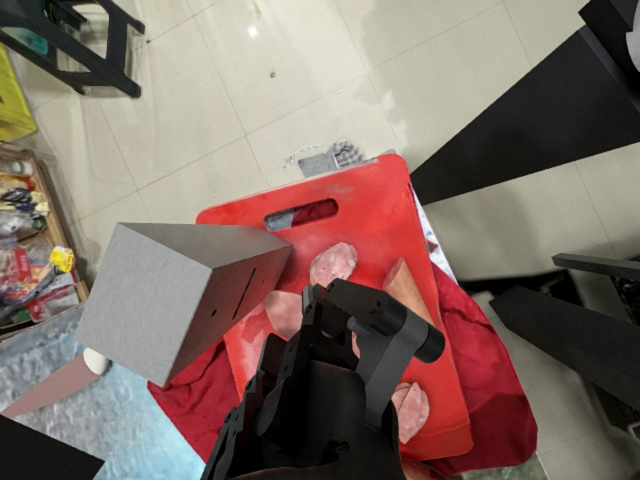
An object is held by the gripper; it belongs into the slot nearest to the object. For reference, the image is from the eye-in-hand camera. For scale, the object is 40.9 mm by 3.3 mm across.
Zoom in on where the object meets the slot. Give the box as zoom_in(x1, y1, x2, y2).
zoom_in(180, 250, 290, 360)
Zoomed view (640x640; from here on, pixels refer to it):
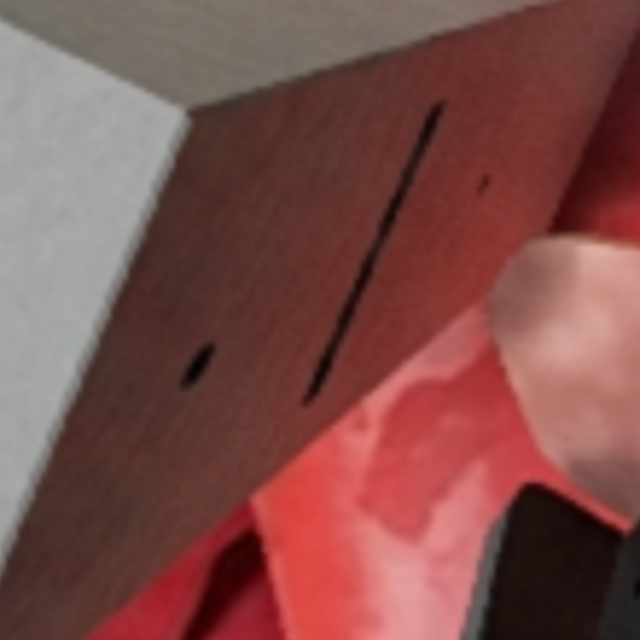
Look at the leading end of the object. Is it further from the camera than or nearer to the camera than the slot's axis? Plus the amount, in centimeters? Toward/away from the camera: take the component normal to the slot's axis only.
Can't tell exactly from this view: probably between 0.50 cm nearer and 0.80 cm further. I'd look again from closer, or from another side.
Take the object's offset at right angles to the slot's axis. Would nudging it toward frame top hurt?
Yes
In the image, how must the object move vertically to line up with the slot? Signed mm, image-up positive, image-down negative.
-5.1 mm
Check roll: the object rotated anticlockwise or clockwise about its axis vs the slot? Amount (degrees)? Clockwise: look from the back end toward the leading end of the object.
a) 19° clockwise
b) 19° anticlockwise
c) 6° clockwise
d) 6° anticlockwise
b
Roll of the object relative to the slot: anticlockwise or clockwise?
anticlockwise
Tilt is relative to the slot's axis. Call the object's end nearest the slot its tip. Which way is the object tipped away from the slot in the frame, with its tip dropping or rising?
rising
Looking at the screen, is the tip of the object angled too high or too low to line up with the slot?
Too high
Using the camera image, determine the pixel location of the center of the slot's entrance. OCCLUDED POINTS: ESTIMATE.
(373, 254)
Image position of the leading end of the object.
(499, 270)
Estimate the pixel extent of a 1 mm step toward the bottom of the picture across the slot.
8.4
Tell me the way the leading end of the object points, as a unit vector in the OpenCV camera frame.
[-0.82, -0.56, 0.15]
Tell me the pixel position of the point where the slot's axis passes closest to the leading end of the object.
(479, 307)
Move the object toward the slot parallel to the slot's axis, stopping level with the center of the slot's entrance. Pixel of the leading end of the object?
(394, 218)
